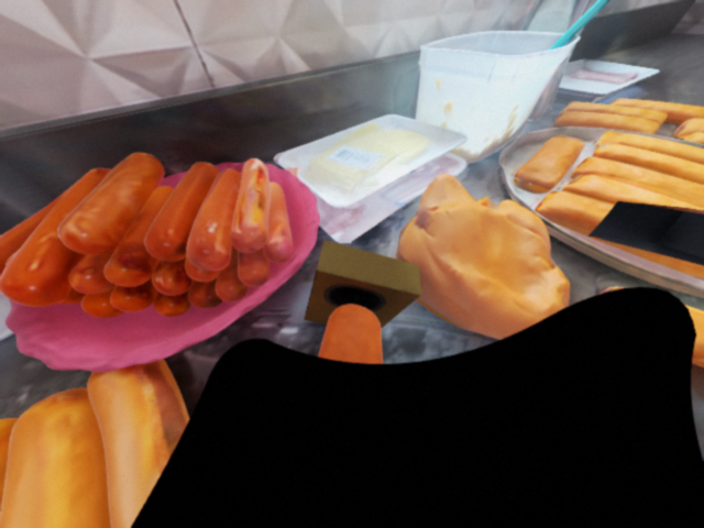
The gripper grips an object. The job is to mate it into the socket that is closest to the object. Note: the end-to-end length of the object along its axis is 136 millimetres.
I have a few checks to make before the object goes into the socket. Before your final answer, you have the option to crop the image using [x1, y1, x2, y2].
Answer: [310, 260, 430, 380]
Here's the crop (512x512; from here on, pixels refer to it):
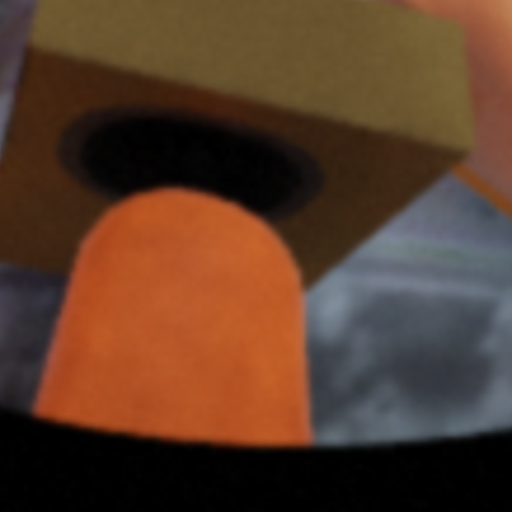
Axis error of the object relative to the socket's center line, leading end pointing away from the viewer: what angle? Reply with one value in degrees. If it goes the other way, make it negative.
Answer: 1
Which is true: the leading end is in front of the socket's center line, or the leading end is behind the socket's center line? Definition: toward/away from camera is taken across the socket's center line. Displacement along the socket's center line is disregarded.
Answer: in front
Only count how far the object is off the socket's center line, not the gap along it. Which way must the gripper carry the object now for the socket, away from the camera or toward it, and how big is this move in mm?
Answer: Away from the camera, 7.0 mm.
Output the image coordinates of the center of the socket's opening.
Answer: (189, 171)
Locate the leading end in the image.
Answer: (190, 202)
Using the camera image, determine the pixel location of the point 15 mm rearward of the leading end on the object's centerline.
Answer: (179, 331)
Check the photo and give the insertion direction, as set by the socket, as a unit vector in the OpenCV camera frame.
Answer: [0.10, -0.79, 0.61]
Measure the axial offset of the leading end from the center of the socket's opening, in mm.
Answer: 7.6
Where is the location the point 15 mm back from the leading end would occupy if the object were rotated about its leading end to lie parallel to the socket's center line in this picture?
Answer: (177, 331)
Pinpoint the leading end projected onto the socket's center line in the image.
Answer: (183, 227)
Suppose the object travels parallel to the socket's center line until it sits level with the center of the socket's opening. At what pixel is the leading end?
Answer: (196, 144)
